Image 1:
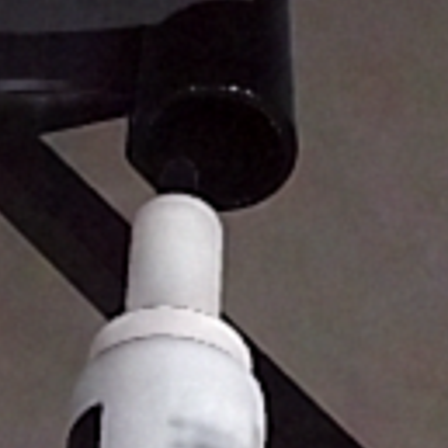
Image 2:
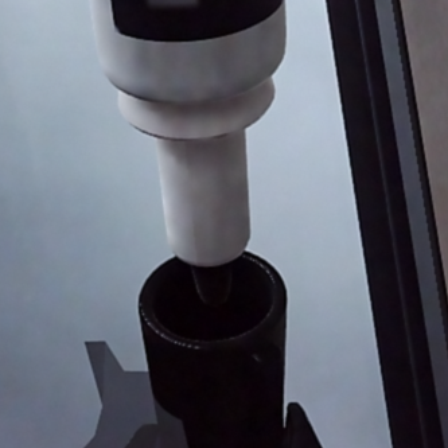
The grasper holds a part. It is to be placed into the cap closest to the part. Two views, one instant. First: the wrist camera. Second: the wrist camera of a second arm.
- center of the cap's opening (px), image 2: [212, 294]
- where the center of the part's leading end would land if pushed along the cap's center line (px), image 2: [215, 315]
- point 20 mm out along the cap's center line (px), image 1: [208, 329]
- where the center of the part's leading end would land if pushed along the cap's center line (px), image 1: [180, 149]
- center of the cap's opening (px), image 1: [214, 152]
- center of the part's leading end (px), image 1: [179, 162]
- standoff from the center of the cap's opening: 2 mm
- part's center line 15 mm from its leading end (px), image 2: [203, 172]
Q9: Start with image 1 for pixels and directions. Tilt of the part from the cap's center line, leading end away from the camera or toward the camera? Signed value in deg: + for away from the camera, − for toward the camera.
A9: +1
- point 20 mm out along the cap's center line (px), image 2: [202, 120]
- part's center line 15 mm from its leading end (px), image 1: [173, 291]
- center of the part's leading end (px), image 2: [215, 302]
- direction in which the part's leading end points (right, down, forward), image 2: [0.03, 0.86, 0.51]
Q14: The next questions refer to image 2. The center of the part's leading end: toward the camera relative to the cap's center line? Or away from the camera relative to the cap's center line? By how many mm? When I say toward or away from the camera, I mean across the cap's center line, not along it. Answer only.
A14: 3 mm toward
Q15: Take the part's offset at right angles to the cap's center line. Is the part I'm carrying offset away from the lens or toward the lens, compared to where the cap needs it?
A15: It's offset toward the lens.
